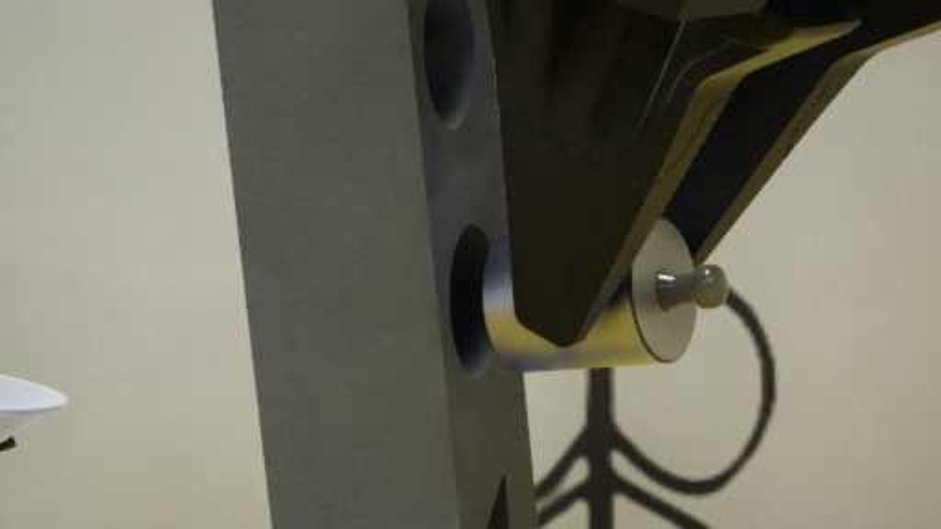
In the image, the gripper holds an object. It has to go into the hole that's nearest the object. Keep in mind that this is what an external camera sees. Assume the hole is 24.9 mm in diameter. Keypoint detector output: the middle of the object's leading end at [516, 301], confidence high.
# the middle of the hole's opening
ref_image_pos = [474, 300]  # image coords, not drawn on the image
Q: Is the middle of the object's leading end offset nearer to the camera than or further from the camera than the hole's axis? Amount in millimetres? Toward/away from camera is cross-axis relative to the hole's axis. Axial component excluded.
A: nearer, 2 mm
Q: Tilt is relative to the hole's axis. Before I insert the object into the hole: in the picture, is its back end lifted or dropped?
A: Lifted
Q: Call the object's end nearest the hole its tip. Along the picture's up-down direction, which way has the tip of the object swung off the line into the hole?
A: Downward
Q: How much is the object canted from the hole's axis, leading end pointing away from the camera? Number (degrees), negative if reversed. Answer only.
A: 11
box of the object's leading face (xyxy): [480, 230, 551, 372]
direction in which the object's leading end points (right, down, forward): [-0.86, 0.07, 0.50]
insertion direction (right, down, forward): [-0.95, 0.02, 0.32]
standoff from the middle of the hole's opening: 8 mm
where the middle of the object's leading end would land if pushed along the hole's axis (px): [471, 302]
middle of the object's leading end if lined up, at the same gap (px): [519, 300]
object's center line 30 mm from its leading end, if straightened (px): [696, 297]
